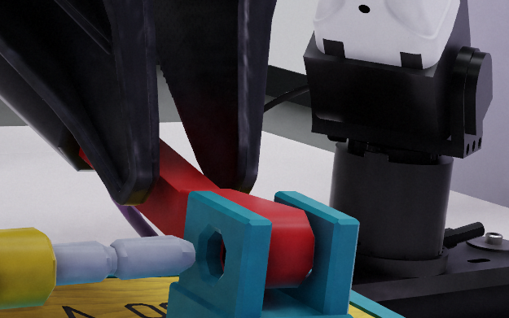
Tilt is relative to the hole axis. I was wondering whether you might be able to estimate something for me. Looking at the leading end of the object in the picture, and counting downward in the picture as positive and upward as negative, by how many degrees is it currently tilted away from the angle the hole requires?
-3°
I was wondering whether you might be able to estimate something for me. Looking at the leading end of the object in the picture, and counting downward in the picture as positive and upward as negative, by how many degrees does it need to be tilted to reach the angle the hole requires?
+3°
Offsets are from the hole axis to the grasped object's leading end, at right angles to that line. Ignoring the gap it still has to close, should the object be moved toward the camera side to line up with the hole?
Yes
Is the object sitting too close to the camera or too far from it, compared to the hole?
Too far
